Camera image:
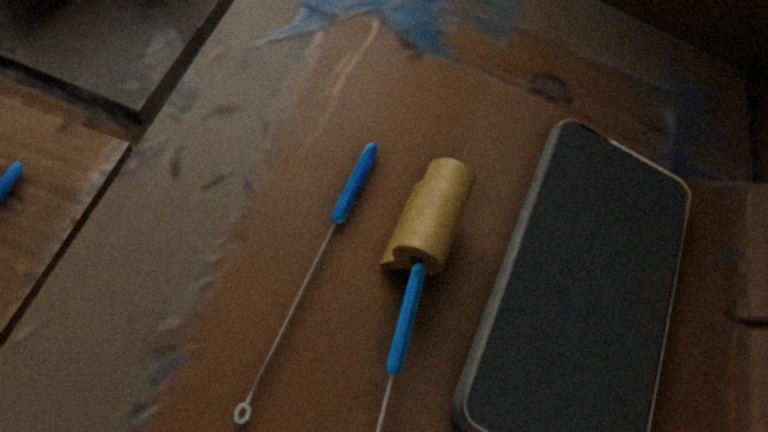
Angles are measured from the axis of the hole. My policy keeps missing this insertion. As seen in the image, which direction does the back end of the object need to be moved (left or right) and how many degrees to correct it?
Left, 7 degrees

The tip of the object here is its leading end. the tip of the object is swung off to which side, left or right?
left

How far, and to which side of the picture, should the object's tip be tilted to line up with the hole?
7° to the right

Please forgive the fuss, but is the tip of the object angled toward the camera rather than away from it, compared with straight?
No

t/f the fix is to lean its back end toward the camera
false

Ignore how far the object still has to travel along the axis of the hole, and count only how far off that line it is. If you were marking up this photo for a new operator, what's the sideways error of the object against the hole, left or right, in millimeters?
Right, 2 mm

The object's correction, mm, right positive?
-2 mm
